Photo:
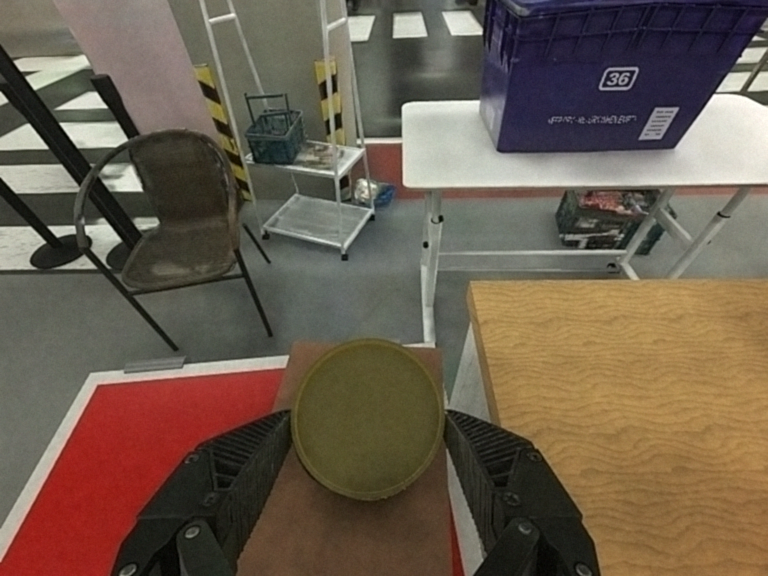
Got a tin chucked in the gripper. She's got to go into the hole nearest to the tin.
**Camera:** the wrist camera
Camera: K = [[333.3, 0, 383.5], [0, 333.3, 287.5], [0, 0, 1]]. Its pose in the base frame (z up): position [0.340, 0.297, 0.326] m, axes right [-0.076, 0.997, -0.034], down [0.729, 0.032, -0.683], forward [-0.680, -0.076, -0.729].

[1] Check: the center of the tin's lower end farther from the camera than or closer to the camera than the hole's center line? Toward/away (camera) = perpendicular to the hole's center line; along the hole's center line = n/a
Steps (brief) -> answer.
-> Bottom at (371, 425), hole at (354, 422)
Gap along the axis ≈ 7.6 mm
Pushed straight in, it lands at (371, 430)
Its miss has a component of 12.1 px closer to the camera
Scale that way ≈ 1.64 px/mm
Offset = 12.1 / 1.64 = 7.4 mm
Final answer: closer
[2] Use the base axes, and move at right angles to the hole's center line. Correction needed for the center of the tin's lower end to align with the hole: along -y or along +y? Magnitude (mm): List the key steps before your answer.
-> Move right ≈ -9.1 mm, along [-0.32, 0.95, 0.00]
Move farther from the camera ≈ 7.4 mm, along [-0.95, -0.32, 0.00]
y: -9.1 × 0.95 + 7.4 × -0.32 = -11.0 mm
Final answer: -y, 11.0 mm
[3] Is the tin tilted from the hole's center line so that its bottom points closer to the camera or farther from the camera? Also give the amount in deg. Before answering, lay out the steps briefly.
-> If it were straight, the tin would be seen about 21° from end-on
It's seen about 12° from end-on
Its back end leans 21 - 12 = 9° closer to the camera, so its bottom points farther from the camera
Final answer: farther, 9 degrees
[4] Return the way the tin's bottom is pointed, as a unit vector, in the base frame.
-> [-0.16, -0.04, -0.99]
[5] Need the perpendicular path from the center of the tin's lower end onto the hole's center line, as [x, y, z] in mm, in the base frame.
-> [-4.1, -11.0, 0.0]
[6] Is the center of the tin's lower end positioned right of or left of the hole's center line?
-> right
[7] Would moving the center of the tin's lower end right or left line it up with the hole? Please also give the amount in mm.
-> left, 9.1 mm
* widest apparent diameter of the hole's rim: 129 px
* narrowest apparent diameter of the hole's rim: 120 px
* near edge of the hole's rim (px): (367, 490)
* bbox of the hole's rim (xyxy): [292, 367, 416, 492]
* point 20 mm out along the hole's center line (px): (351, 408)
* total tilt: 10 degrees
